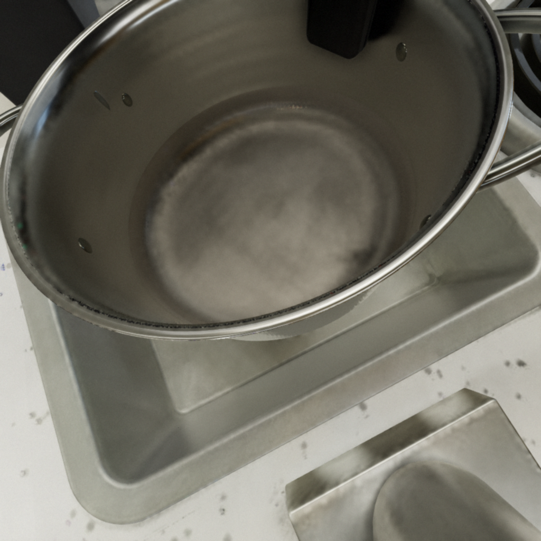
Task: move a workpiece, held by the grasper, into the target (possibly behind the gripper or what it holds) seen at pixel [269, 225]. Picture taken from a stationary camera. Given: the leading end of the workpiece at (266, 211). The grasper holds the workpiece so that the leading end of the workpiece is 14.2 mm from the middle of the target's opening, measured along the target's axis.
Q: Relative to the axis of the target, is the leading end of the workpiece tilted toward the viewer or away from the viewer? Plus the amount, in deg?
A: 7.4° toward
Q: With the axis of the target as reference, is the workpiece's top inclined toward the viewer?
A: no
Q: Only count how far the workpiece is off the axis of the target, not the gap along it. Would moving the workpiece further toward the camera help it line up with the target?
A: Yes
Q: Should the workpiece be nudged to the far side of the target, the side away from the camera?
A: No
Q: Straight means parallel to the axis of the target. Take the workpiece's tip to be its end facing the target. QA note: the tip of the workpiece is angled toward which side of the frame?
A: Right
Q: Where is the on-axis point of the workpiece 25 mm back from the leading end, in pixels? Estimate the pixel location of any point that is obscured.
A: (252, 175)
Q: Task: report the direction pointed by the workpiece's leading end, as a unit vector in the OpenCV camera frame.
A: [0.19, 0.34, 0.92]
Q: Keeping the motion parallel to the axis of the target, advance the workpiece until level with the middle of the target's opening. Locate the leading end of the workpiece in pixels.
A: (267, 223)
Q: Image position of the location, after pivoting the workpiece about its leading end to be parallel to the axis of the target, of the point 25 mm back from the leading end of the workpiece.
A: (263, 181)
